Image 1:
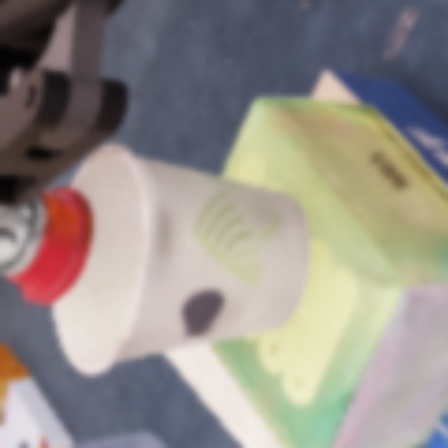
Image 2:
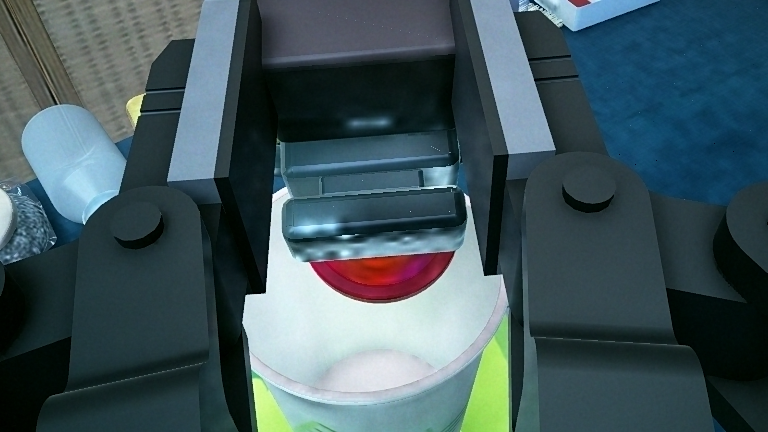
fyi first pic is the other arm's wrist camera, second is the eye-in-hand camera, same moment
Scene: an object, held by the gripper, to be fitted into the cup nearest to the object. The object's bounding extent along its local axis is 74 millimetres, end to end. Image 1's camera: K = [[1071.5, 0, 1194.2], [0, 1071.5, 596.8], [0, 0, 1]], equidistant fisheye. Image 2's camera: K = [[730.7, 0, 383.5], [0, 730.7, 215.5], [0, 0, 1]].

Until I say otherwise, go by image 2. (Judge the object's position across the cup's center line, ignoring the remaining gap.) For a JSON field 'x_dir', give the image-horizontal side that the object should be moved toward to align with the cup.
left

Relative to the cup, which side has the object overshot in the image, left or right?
Right

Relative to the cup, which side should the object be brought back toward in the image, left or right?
Left

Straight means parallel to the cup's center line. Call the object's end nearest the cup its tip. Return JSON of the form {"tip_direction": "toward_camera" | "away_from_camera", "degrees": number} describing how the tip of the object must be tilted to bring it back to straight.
{"tip_direction": "toward_camera", "degrees": 19}
